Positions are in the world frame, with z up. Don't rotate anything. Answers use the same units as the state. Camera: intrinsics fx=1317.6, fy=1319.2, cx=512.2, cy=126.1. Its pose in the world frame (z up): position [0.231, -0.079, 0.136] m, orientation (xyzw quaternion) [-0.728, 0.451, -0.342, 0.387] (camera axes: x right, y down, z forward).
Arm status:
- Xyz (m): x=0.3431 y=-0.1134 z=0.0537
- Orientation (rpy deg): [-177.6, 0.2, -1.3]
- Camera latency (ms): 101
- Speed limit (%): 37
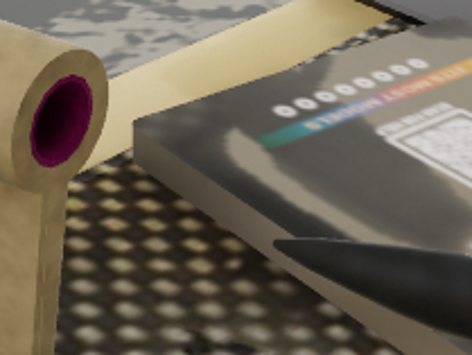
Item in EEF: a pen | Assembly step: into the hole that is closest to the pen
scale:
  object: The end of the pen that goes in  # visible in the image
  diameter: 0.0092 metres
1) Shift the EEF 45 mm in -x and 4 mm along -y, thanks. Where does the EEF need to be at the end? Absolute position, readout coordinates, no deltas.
x=0.2981 y=-0.1174 z=0.0537
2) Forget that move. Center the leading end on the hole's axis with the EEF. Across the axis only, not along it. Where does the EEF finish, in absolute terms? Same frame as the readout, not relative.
x=0.3431 y=-0.1134 z=0.0600
